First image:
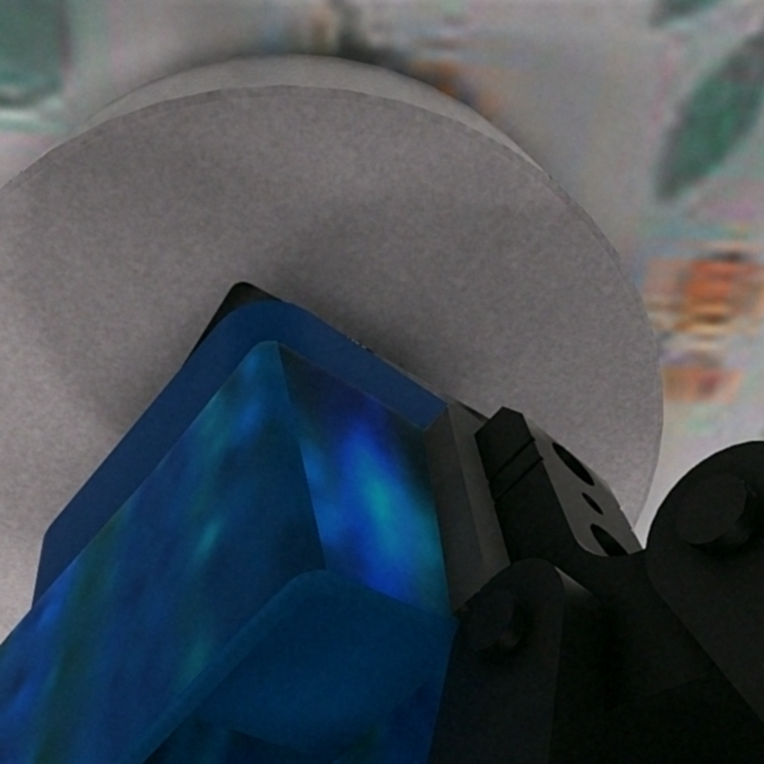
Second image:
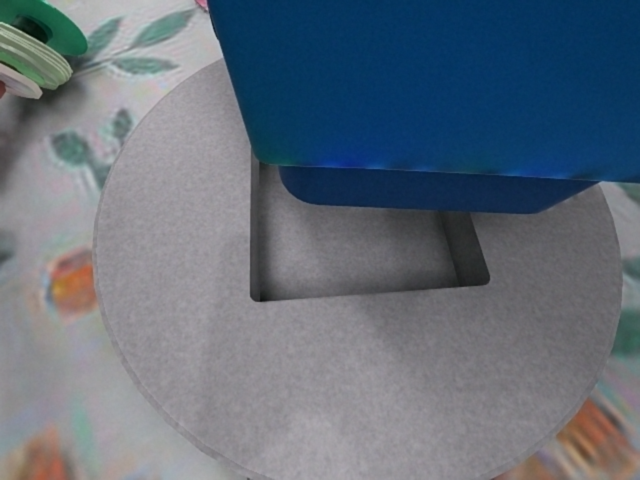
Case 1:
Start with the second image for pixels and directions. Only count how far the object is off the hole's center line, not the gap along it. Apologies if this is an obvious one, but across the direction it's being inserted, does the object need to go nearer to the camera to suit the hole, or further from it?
nearer
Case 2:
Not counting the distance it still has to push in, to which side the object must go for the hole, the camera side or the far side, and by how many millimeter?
To the camera side, 11.3 mm.
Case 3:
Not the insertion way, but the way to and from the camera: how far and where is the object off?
11.3 mm too far from the camera
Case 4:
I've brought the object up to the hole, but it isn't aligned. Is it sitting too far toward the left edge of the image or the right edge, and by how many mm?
The right edge, 7.0 mm
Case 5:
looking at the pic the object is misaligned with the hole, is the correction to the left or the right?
to the left
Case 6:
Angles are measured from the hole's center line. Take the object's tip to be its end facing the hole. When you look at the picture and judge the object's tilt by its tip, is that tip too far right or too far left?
The tip is too far left.
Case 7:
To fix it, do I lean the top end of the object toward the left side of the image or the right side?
Left side
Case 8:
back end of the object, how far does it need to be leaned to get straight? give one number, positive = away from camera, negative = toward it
+9°
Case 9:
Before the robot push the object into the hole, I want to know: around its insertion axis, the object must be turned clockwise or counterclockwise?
Counterclockwise
